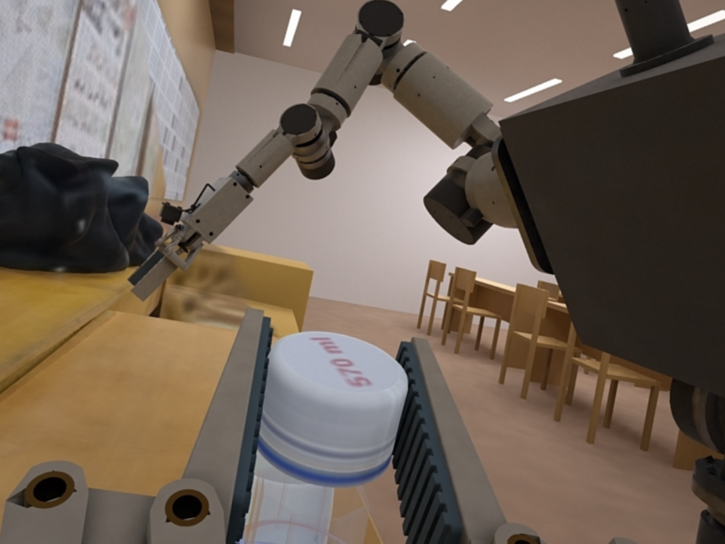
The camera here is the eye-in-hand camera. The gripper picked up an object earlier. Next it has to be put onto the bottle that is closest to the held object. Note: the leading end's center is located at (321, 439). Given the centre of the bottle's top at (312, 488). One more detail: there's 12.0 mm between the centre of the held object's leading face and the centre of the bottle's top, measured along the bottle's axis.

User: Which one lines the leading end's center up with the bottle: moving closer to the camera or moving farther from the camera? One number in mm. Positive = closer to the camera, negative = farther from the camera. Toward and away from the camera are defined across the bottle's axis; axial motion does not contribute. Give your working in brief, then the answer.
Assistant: Leading end at (321, 439), bottle at (312, 488)
Gap along the axis ≈ 12.0 mm
Pushed straight on, it lands at (311, 489)
Its miss has a component of 0.4 px closer to the camera
Scale that way ≈ 1.97 px/mm
Offset = 0.4 / 1.97 = 0.2 mm
Answer: -0.2
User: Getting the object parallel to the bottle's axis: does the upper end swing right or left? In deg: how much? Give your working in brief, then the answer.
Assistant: Leading end at (321, 439)
20 mm back along its center line: (339, 363)
If it were straight, that would be at (337, 356)
The difference has a component of 3.0 px right
At about 4.25 px/mm, that's 3.0 / 4.25 = 0.7 mm
Its upper end leans asin(0.7 / 20) = 2° that way, so its leading end points left
Answer: 2° left
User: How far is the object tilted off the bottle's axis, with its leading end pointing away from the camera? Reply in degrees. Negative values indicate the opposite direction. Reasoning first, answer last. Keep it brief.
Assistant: Leading end at (321, 439)
20 mm back along its center line: (339, 363)
If it were straight, that would be at (337, 356)
The difference has a component of 4.2 px closer to the camera
At about 0.99 px/mm, that's 4.2 / 0.99 = 4.2 mm
Its upper end leans asin(4.2 / 20) = 12° that way, so its leading end points farther from the camera
Answer: 12
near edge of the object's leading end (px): (311, 485)
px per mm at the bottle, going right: 4.2
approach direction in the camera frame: [-0.19, 0.98, -0.02]
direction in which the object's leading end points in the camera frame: [-0.21, 0.96, 0.19]
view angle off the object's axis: 57°
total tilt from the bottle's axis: 12°
